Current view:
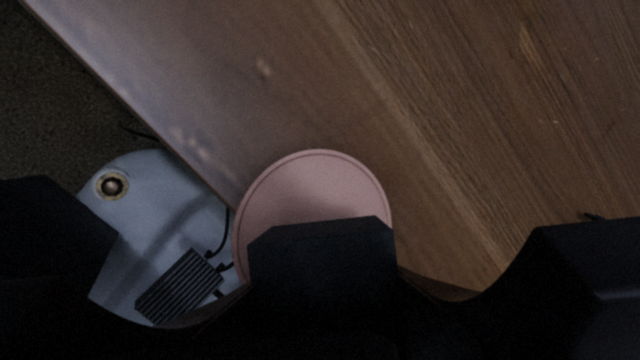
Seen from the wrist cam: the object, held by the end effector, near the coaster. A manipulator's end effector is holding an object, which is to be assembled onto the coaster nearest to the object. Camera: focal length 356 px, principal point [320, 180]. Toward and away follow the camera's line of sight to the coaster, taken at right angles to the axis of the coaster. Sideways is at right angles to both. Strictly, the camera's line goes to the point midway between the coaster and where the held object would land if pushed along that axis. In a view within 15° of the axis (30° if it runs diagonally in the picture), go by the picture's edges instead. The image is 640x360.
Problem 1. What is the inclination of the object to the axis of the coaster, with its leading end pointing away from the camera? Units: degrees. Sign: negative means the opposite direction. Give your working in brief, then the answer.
Leading end at [329, 271]
50 mm back along its center line: [327, 306]
If it were straight, that would be at [387, 309]
The difference has a component of 45.7 px towards the camera
At about 2.2 px/mm, that's 45.7 / 2.2 = 20.8 mm
Its rear end leans asin(20.8 / 50) = 25° that way, so its leading end points away from the camera
So: 25
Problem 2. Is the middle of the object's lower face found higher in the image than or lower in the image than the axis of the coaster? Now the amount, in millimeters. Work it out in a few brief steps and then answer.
Leading end at [329, 271], coaster at [318, 235]
Gap along the axis ≈ 16.0 mm
Pushed straight on, it lands at [316, 263]
Its miss has a component of 25.4 px down in the image
Scale that way ≈ 1.86 px/mm
Offset = 25.4 / 1.86 = 13.7 mm
So: 13.7 mm lower
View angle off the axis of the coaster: 27°
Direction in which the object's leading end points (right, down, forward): [0.04, 0.00, 1.00]
